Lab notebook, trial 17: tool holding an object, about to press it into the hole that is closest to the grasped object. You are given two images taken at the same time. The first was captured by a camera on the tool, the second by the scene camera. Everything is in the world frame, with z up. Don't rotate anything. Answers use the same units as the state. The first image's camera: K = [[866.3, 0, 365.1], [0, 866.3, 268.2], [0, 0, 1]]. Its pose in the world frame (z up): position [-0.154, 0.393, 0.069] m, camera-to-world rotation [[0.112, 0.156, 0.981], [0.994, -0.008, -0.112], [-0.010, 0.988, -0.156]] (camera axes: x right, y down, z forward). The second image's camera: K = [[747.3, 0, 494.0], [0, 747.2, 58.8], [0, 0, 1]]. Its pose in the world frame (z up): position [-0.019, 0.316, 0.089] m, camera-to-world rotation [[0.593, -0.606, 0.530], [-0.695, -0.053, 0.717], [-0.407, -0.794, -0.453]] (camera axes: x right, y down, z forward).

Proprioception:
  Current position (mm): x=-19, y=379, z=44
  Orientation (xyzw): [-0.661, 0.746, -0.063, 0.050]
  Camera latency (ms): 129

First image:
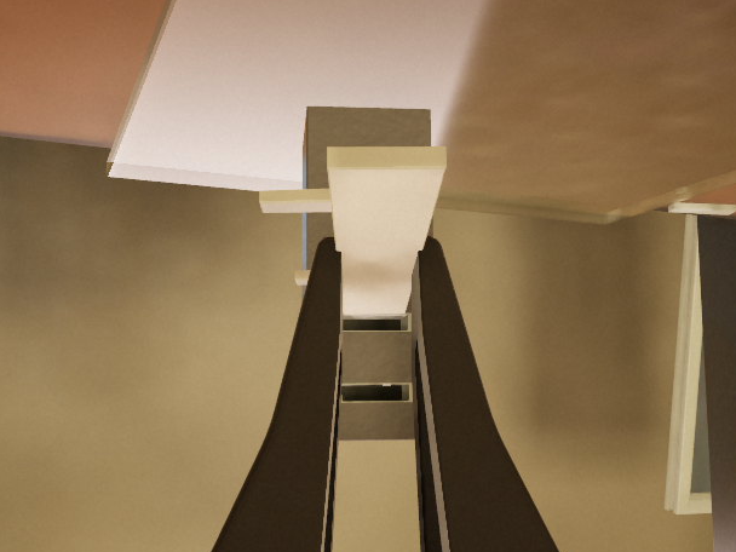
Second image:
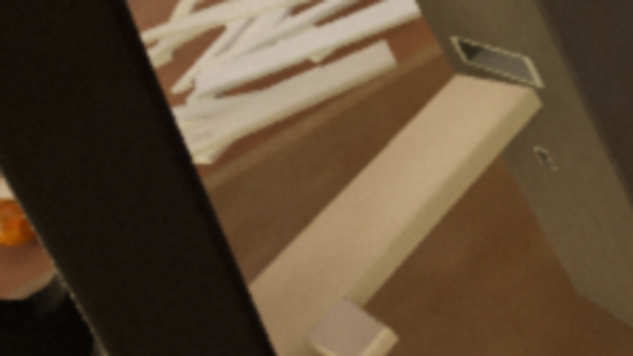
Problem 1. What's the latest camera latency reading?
129 ms
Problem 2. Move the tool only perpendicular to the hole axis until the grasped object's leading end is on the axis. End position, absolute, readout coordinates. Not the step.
x=-19, y=379, z=47
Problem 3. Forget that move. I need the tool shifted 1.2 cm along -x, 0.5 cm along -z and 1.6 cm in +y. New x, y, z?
x=-31, y=395, z=39
